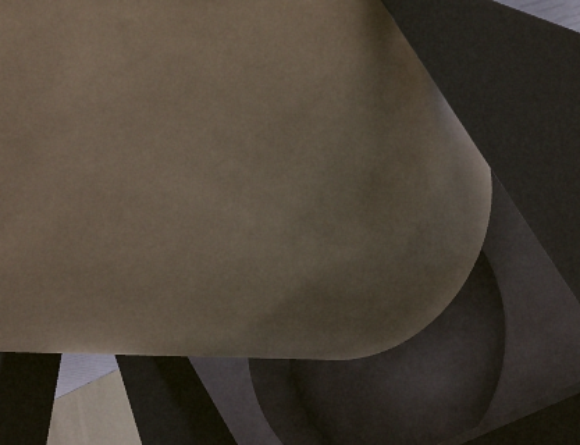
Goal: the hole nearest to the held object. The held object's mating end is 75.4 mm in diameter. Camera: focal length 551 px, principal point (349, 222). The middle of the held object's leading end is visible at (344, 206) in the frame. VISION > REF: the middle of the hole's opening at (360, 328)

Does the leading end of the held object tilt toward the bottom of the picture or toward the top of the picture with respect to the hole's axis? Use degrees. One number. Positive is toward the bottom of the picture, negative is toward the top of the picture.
0

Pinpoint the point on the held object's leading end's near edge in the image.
(484, 245)

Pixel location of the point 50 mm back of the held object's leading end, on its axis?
(200, 130)

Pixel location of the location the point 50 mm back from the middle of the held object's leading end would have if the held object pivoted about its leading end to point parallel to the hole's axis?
(199, 129)

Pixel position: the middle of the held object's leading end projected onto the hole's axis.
(324, 322)

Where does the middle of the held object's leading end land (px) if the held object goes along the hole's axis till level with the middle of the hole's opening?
(377, 223)
